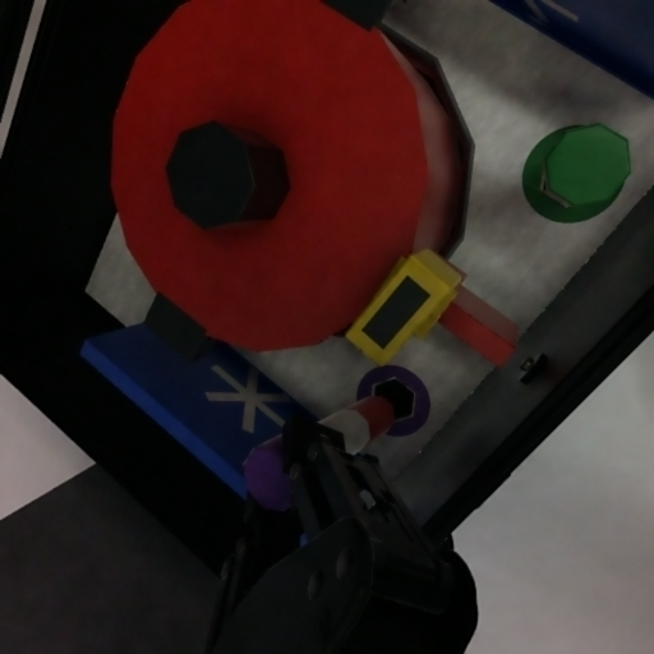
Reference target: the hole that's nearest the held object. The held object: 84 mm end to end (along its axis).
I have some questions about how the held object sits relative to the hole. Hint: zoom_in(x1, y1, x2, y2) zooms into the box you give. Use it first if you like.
zoom_in(310, 330, 440, 460)
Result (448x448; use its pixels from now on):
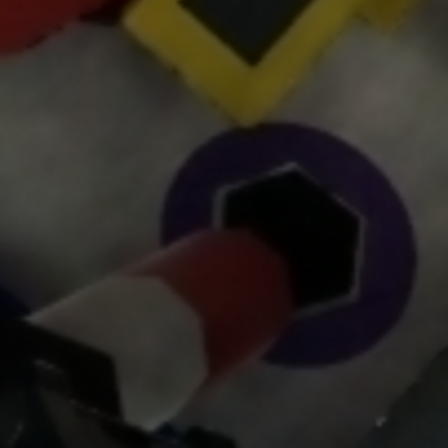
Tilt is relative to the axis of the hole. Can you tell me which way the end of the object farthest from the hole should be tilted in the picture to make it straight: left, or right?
Right
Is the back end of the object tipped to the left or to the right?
left
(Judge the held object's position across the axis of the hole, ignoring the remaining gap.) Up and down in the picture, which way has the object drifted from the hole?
Down
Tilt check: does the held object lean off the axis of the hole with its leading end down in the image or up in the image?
Down
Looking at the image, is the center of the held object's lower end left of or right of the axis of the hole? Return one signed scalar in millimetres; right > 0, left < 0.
-2.1
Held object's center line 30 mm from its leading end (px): (150, 339)
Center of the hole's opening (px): (285, 246)
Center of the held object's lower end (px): (263, 273)
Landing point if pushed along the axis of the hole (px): (267, 267)
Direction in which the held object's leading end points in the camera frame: [0.52, -0.11, 0.85]
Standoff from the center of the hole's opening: 2.1 mm
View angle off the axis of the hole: 26°
